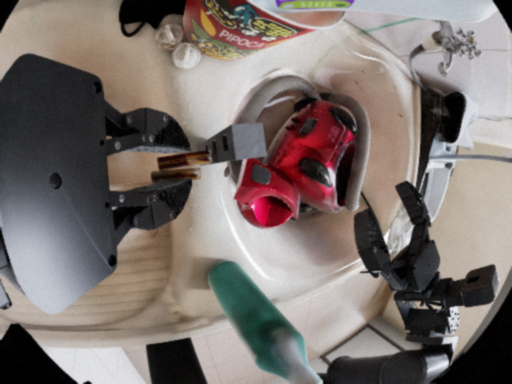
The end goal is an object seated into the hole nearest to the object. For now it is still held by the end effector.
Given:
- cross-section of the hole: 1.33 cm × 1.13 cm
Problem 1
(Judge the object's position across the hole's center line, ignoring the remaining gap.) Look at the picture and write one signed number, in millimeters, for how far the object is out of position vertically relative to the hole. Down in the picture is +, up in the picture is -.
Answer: +9 mm
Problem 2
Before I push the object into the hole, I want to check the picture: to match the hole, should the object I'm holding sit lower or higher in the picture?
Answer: higher
